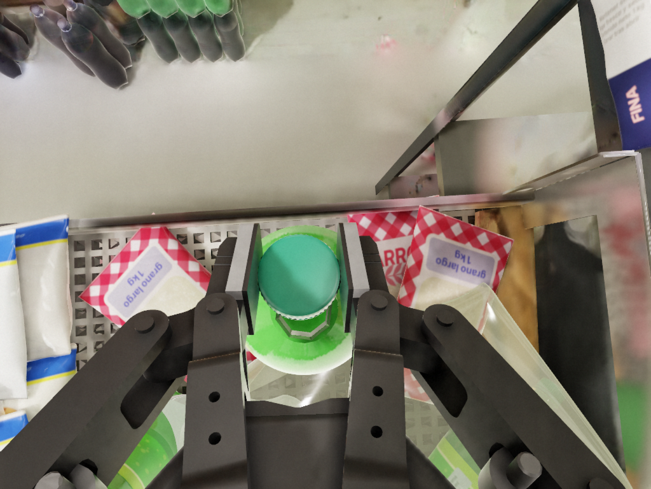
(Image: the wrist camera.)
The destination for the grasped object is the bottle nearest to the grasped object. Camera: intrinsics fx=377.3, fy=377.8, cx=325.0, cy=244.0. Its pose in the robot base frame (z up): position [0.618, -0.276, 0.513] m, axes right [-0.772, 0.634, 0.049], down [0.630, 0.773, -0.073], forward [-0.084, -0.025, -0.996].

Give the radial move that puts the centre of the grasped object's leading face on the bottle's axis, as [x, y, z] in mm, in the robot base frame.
[7.8, 12.0, 0.0]
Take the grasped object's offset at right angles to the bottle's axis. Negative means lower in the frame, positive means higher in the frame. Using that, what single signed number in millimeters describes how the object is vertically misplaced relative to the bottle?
+14 mm
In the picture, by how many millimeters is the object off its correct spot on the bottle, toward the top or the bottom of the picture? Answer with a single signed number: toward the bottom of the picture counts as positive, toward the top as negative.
-14 mm
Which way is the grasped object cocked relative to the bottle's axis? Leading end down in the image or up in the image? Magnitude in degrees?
down, 9.2 deg
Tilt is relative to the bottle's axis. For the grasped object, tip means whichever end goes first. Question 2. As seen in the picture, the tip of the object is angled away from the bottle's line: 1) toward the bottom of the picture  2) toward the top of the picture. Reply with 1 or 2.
1
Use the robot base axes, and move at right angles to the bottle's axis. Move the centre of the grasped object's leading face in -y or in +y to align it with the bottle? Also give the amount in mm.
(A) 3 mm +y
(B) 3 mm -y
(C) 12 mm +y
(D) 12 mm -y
C
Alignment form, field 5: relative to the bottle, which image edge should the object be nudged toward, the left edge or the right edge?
Right edge
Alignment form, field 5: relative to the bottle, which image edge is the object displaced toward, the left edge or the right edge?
Left edge
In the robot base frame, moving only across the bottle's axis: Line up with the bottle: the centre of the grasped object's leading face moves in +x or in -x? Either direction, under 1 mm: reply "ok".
+x
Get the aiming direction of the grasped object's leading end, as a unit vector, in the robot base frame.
[0.10, 0.12, -0.99]
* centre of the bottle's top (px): [304, 311]
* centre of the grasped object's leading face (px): [299, 280]
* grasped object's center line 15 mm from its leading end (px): [299, 274]
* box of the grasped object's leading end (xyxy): [260, 242, 338, 319]
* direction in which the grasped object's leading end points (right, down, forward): [-0.05, 0.23, 0.97]
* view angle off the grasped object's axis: 8.0 deg
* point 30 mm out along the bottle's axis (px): [303, 320]
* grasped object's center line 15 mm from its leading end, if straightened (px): [299, 281]
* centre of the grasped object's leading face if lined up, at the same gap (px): [303, 316]
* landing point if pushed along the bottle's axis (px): [300, 279]
